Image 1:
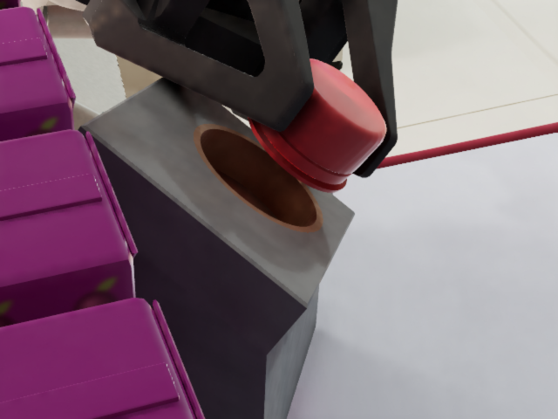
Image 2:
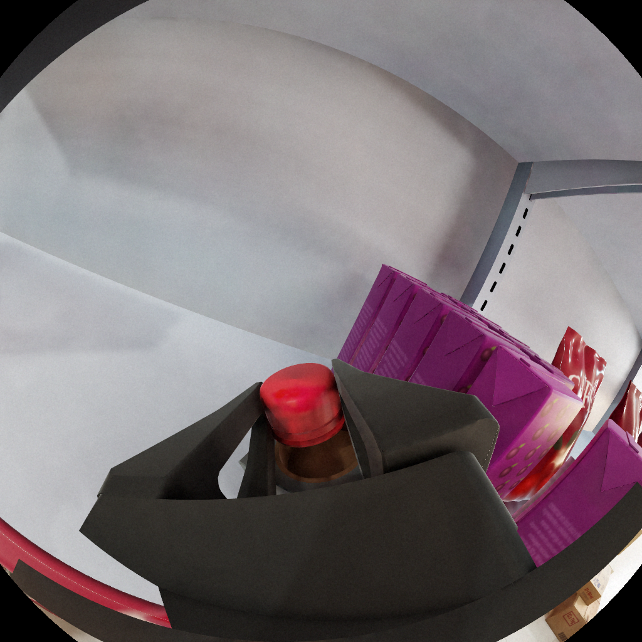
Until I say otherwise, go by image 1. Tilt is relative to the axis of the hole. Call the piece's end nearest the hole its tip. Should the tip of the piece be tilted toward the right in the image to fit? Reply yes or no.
yes

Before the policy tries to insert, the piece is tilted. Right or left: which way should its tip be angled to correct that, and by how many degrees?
Right, 3 degrees

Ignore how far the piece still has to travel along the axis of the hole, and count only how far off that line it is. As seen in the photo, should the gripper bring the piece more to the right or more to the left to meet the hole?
It should bring it more to the left.

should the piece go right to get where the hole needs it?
no

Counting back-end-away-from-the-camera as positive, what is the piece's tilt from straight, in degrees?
-4 degrees

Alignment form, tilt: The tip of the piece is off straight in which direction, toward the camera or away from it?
The tip is off straight by 4° away from the camera.
